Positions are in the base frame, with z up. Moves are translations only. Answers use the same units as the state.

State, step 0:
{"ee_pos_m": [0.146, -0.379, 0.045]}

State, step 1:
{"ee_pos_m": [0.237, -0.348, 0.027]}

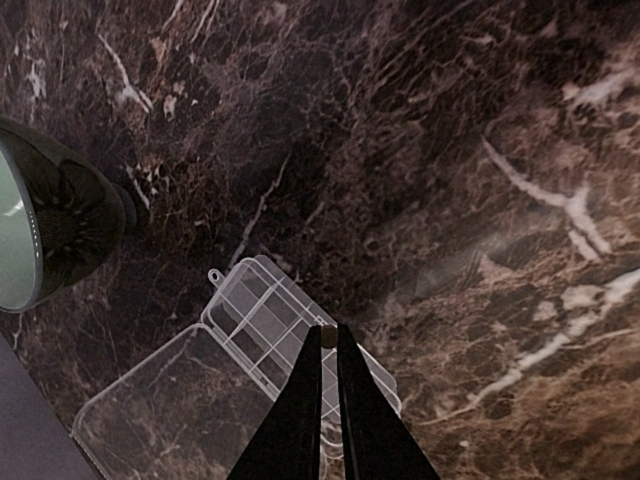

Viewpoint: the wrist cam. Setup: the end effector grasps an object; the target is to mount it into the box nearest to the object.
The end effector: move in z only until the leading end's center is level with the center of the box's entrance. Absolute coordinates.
[0.237, -0.348, 0.024]
